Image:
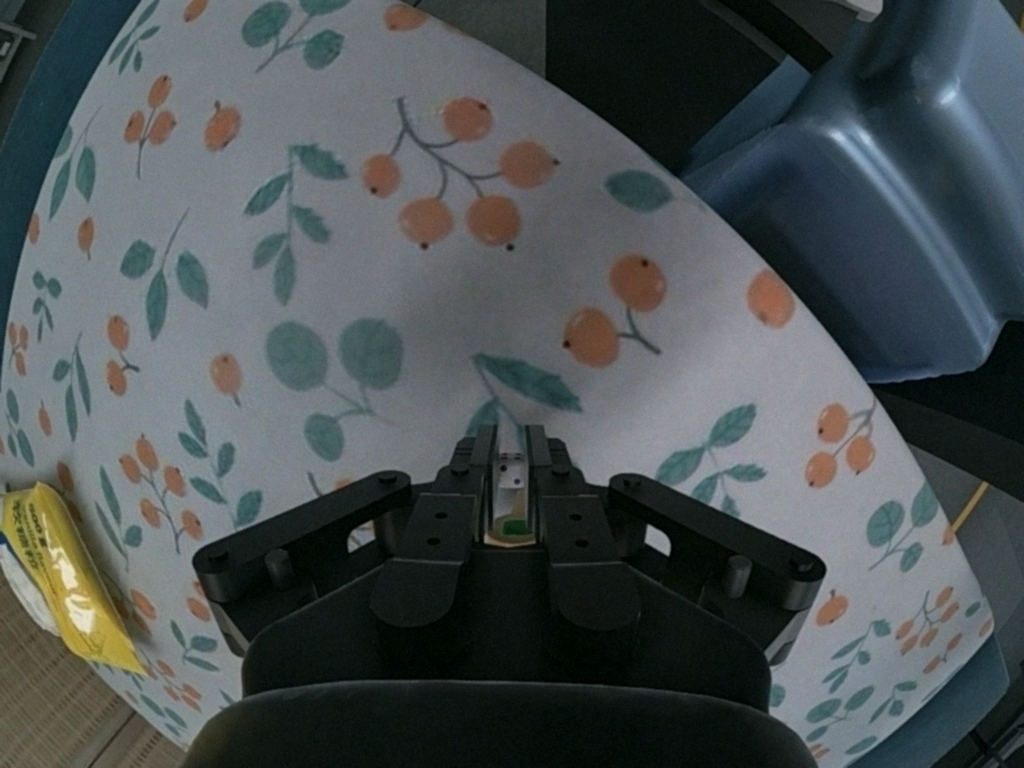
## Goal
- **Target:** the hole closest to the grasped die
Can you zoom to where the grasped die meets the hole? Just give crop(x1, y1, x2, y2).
crop(440, 440, 560, 560)
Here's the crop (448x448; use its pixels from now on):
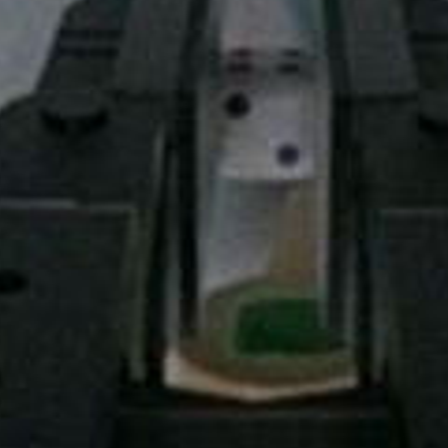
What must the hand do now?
Swing the grasped die's tail end 4.7° to the left and 3.3° toward the viewer, pivoting on its leading end. Move the grasped die 1.5 mm to the right and 4.8 mm toward the viewer. Then guide it straight in.
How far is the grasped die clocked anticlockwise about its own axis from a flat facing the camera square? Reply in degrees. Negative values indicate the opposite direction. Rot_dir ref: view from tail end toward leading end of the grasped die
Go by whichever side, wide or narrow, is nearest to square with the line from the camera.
-2.4
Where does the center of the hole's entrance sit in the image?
(293, 325)
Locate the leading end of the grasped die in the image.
(265, 165)
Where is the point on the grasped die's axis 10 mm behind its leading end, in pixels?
(265, 69)
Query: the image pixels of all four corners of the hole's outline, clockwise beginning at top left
(240, 299), (352, 295), (349, 353), (229, 356)
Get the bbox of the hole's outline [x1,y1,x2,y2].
[229, 295, 352, 356]
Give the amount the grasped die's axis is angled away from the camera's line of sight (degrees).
69.4°
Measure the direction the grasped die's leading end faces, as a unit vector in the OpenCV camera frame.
[-0.01, 0.99, 0.13]
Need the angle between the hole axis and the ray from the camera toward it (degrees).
60.5°
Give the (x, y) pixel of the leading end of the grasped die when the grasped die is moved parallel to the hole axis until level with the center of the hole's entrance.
(276, 304)
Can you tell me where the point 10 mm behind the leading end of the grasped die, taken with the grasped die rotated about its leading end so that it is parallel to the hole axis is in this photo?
(257, 71)
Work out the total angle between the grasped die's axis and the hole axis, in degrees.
5.8°
